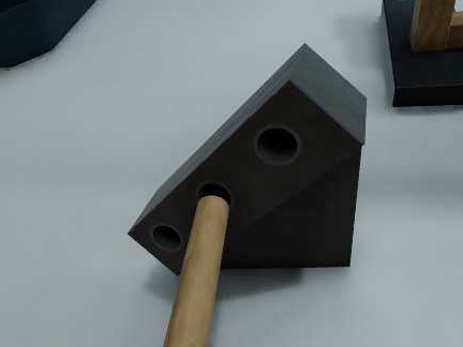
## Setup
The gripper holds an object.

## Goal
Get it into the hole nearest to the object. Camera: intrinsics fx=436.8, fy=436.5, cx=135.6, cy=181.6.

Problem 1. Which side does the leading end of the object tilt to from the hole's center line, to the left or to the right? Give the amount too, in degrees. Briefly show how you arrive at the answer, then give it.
Leading end at [213, 204]
30 mm back along its center line: [194, 300]
If it were straight, that would be at [173, 287]
The difference has a component of 24.7 px to the right
At about 4.99 px/mm, that's 24.7 / 4.99 = 4.9 mm
Its back end leans asin(4.9 / 30) = 9° that way, so its leading end points to the left
So: left, 9 degrees
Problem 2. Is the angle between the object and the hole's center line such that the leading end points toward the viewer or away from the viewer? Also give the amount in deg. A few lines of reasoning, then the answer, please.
Leading end at [213, 204]
30 mm back along its center line: [194, 300]
If it were straight, that would be at [173, 287]
The difference has a component of 2.7 px away from the viewer
At about 3.12 px/mm, that's 2.7 / 3.12 = 0.9 mm
Its back end leans asin(0.9 / 30) = 2° that way, so its leading end points toward the viewer
So: toward, 2 degrees
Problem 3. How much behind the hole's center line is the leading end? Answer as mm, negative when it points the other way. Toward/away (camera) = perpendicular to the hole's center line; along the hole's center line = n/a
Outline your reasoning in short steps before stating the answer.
Leading end at [213, 204], hole at [214, 197]
Gap along the axis ≈ 4.8 mm
Pushed straight in, it lands at [218, 194]
Its miss has a component of 4.9 px toward the viewer
Scale that way ≈ 2.97 px/mm
Offset = 4.9 / 2.97 = 1.6 mm
So: -1.6
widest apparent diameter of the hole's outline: 34 px
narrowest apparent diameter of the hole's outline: 26 px
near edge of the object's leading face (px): [219, 193]
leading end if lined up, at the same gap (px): [209, 207]
